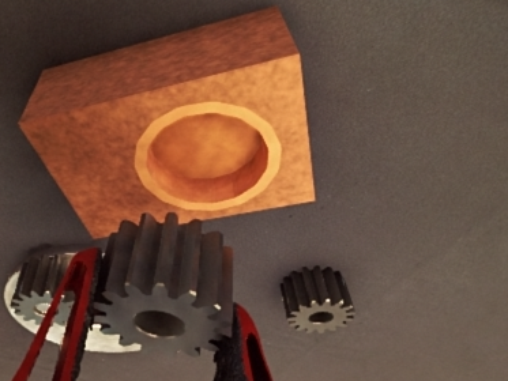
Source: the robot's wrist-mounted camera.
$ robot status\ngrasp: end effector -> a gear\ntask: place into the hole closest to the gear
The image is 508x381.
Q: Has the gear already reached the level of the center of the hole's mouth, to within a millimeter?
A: no
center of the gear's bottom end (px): [170, 253]
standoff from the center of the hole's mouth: 37.2 mm
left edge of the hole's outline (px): [145, 164]
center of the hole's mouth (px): [206, 162]
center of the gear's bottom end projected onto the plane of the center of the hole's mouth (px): [171, 176]

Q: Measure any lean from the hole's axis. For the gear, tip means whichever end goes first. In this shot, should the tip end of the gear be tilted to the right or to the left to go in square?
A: It should be tilted to the left.

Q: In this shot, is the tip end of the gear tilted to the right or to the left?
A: It's tilted to the right.
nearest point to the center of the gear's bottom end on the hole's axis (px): [213, 239]

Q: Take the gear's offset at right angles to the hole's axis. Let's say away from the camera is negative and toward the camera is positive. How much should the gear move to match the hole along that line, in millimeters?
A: +7.0 mm
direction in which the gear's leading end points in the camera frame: [0.15, -0.64, 0.76]

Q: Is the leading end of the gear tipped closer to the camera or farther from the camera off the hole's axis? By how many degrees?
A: 1° farther

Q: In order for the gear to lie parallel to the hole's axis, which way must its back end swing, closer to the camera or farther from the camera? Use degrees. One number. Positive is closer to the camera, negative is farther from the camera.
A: -1
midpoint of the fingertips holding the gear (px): [165, 277]

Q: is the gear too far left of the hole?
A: yes

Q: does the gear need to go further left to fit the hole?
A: no
